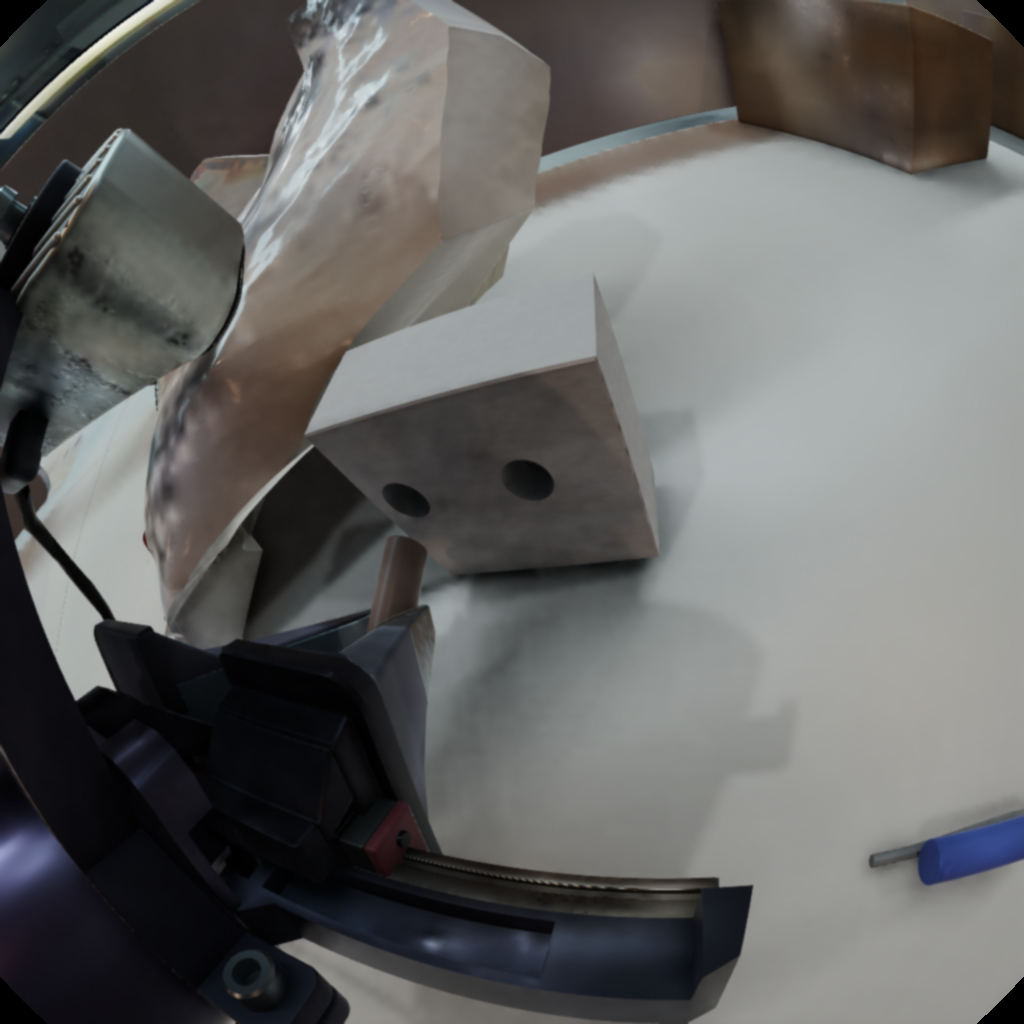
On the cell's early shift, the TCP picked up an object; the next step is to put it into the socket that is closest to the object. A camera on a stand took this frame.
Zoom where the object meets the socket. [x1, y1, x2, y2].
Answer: [320, 480, 500, 660]
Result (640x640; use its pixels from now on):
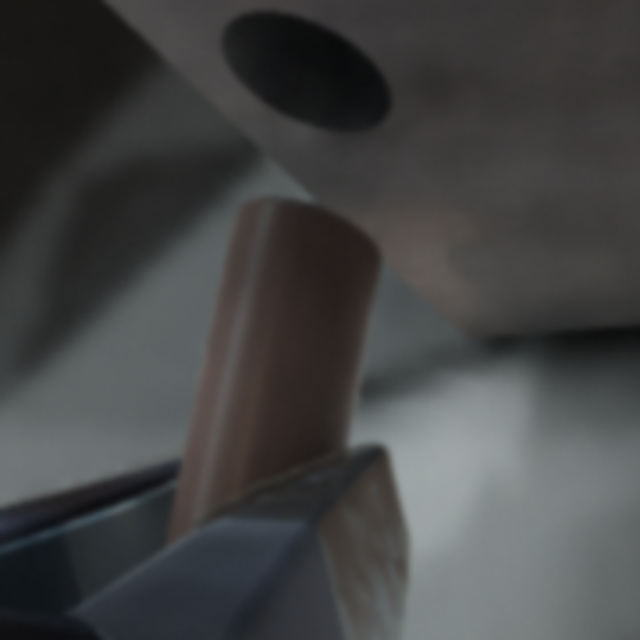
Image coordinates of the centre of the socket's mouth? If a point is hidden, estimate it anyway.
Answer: (306, 74)
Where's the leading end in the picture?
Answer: (310, 234)
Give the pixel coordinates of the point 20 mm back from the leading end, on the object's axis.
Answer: (269, 449)
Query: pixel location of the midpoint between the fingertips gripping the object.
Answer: (299, 516)
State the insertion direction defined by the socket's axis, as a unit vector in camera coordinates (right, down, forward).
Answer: [0.11, -0.84, 0.53]
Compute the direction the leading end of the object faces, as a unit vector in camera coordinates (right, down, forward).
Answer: [0.09, -0.88, 0.47]
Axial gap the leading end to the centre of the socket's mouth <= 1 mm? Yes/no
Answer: No
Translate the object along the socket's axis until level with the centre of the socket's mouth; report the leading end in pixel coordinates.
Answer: (333, 141)
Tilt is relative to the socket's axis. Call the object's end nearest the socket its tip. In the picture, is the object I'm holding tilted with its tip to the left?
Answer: Yes
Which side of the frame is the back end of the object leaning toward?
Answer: Right
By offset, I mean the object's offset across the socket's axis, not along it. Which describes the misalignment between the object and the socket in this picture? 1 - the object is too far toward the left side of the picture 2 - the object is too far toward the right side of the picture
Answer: 2
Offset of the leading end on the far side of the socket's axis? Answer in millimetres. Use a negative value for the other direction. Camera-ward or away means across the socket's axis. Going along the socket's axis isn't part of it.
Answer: 10.1
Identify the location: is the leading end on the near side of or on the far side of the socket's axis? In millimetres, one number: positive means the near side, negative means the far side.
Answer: -10.1
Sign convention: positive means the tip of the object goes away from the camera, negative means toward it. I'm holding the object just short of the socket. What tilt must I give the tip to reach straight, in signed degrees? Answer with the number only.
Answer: 4
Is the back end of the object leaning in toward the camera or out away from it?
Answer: away
